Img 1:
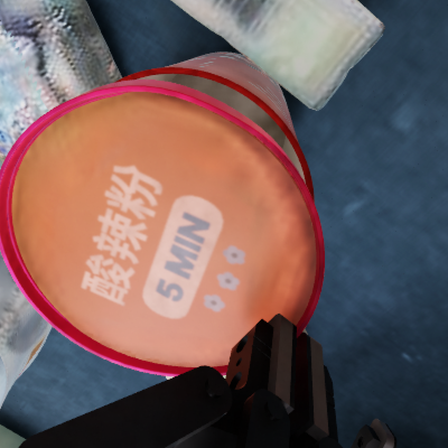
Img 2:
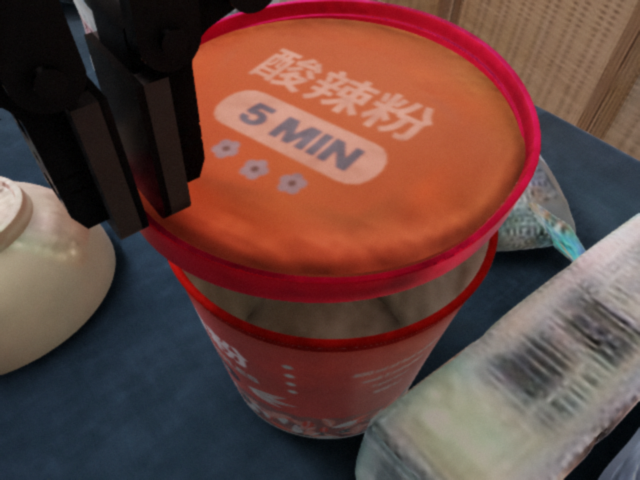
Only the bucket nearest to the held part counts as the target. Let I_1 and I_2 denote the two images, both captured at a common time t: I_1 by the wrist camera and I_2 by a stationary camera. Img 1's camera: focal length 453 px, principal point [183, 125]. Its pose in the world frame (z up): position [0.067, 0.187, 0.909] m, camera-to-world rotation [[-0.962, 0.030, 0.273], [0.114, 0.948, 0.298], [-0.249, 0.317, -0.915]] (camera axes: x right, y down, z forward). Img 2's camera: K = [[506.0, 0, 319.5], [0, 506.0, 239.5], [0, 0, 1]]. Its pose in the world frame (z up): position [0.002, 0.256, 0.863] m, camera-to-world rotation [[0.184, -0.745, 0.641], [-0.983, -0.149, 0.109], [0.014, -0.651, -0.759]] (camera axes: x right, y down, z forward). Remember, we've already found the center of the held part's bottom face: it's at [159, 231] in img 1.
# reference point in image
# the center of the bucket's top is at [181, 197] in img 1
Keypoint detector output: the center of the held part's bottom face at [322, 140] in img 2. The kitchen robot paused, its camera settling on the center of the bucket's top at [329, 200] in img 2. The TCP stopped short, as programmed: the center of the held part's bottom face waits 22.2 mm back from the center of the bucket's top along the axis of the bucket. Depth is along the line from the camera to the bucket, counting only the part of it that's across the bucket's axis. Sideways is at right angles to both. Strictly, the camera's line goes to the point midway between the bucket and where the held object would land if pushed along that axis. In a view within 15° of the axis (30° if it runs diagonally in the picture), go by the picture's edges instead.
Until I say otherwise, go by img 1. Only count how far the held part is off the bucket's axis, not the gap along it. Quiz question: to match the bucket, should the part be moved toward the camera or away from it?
Toward it

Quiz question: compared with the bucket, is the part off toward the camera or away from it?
Away from it

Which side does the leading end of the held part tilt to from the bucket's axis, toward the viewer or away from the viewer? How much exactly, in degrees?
1.5° away

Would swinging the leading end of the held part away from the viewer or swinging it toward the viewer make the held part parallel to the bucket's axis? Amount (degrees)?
1.5° toward
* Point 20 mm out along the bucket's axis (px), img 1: [167, 221]
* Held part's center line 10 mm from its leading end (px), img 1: [151, 246]
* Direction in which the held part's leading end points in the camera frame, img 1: [0.23, -0.30, 0.93]
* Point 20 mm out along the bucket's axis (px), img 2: [331, 154]
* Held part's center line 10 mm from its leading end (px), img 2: [323, 113]
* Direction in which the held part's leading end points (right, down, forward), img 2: [-0.03, 0.63, 0.77]
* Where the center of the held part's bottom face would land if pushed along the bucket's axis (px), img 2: [321, 192]
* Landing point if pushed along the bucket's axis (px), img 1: [174, 204]
